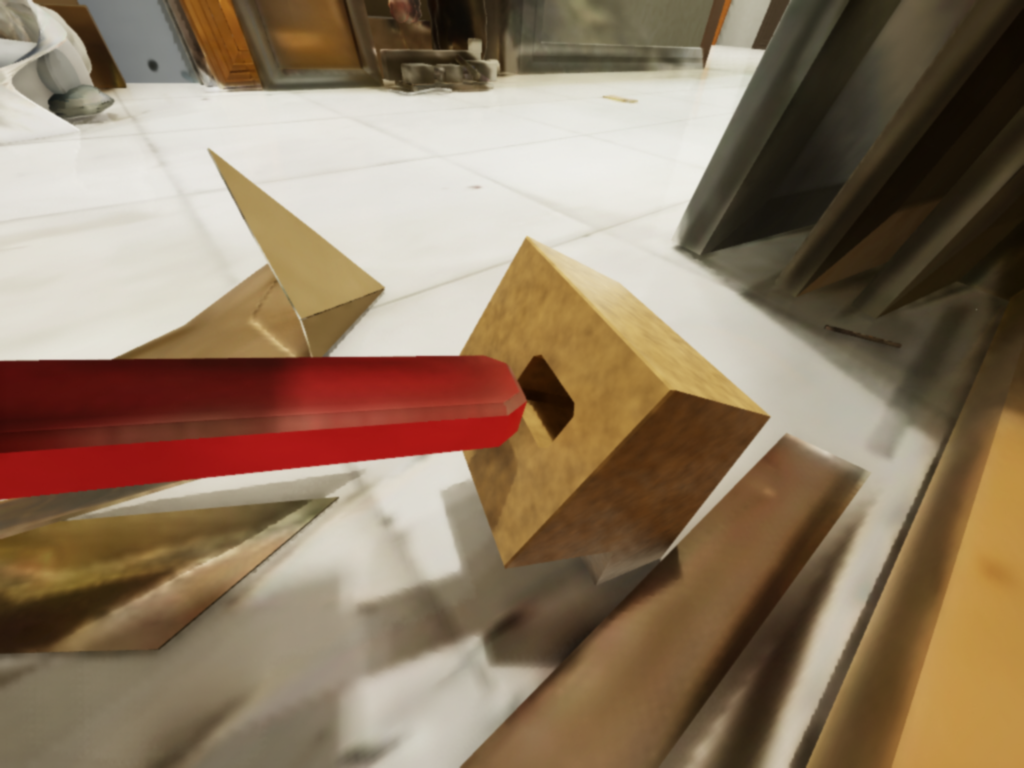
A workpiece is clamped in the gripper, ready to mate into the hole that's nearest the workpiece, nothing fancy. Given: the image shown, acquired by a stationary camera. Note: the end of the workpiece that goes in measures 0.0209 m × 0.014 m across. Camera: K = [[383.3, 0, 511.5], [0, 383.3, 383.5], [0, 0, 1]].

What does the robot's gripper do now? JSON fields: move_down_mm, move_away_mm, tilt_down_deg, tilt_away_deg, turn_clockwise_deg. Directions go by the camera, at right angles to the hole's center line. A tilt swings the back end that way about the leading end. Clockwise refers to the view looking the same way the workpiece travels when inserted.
{"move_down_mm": -0.8, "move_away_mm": -3.0, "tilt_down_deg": -12, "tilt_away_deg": -15, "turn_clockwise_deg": 1}
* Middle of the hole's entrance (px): (540, 399)
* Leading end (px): (514, 398)
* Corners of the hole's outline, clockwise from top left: (538, 349), (579, 409), (542, 454), (509, 391)
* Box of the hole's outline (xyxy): [509, 349, 579, 454]
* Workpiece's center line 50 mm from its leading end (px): (277, 410)
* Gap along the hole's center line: 6 mm
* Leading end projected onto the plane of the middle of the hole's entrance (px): (531, 401)
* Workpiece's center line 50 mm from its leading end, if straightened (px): (278, 358)
